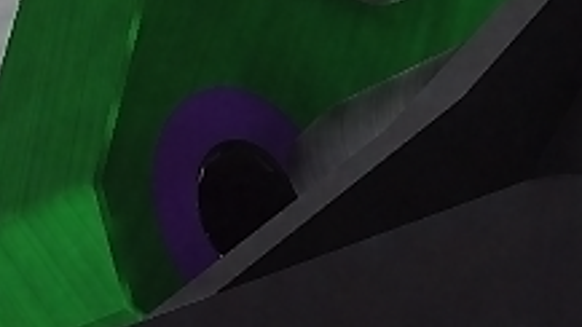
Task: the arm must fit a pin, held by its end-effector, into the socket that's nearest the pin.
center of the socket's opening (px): (249, 209)
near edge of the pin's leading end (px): (286, 188)
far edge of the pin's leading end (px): (341, 164)
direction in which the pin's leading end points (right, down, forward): [-0.75, 0.40, 0.54]
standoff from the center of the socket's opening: 2.6 mm
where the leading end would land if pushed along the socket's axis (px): (288, 187)
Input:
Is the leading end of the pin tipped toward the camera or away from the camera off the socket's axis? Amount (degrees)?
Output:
toward, 0.4°
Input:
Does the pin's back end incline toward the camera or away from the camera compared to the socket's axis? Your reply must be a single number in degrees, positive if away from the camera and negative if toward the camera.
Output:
0.4
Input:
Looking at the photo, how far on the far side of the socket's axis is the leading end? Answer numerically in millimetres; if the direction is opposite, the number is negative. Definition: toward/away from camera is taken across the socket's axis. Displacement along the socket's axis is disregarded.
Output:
4.7
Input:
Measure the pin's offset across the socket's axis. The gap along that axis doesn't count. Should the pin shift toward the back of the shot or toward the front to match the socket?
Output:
Toward the front
